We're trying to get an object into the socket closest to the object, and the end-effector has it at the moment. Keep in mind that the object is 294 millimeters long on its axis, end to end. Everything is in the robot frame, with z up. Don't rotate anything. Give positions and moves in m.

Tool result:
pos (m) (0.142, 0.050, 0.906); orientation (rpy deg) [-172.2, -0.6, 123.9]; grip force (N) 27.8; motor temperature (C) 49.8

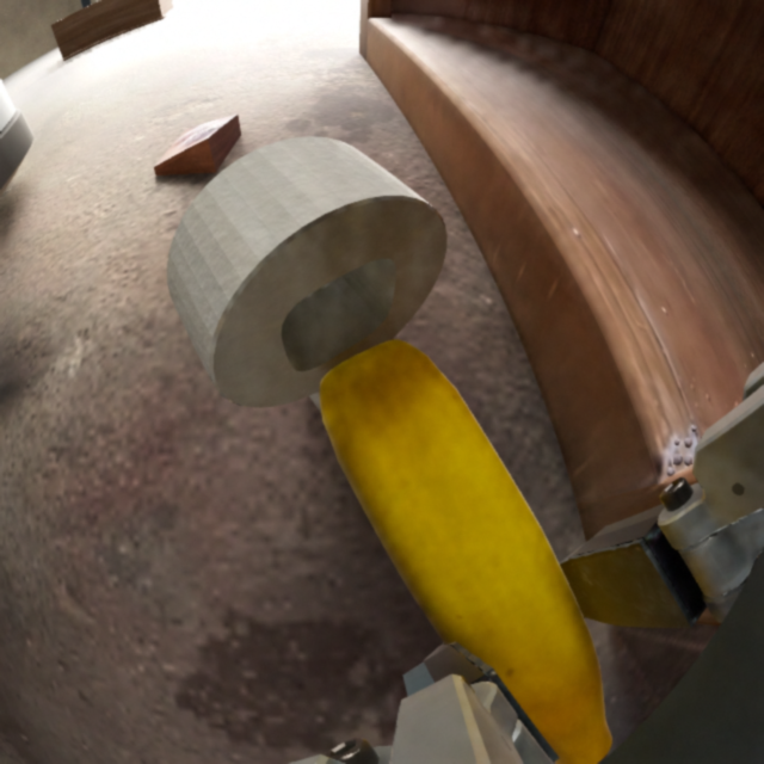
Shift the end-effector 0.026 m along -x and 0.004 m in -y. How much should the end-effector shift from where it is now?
(-0.026, -0.004, 0.000)
